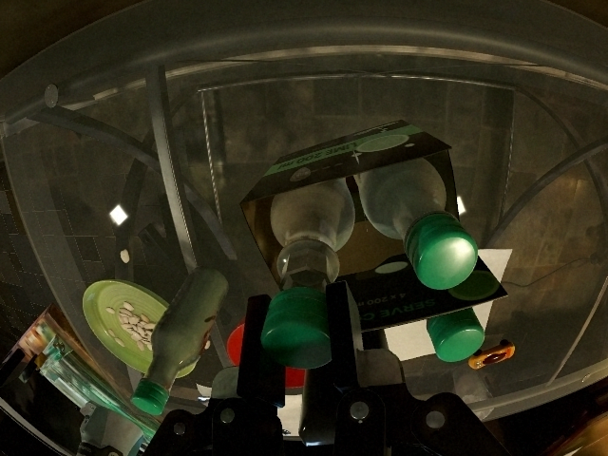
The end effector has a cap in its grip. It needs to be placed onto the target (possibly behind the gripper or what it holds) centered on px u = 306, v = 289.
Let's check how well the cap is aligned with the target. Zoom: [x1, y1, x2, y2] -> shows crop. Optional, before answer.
[220, 240, 360, 380]
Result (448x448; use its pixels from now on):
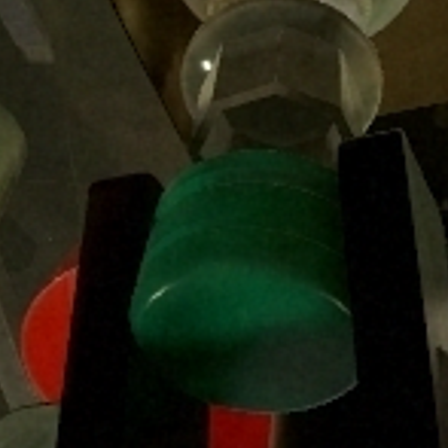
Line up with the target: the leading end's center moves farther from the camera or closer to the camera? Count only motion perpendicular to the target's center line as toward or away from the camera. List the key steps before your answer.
Leading end at (267, 234), target at (274, 156)
Gap along the axis ≈ 8.5 mm
Pushed straight on, it lands at (271, 187)
Its miss has a component of 30.9 px farther from the camera
Scale that way ≈ 6.61 px/mm
Offset = 30.9 / 6.61 = 4.7 mm
Answer: Closer
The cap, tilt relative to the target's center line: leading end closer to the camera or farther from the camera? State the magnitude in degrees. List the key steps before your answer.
Leading end at (267, 234)
10 mm back along its center line: (258, 300)
If it were straight, that would be at (261, 298)
The difference has a component of 3.0 px farther from the camera
At about 6.54 px/mm, that's 3.0 / 6.54 = 0.5 mm
Its rear end leans asin(0.5 / 10) = 3° that way, so its leading end points closer to the camera
Answer: Closer, 3°
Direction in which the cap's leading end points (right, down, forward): [0.09, -0.47, 0.88]
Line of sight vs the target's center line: 38°
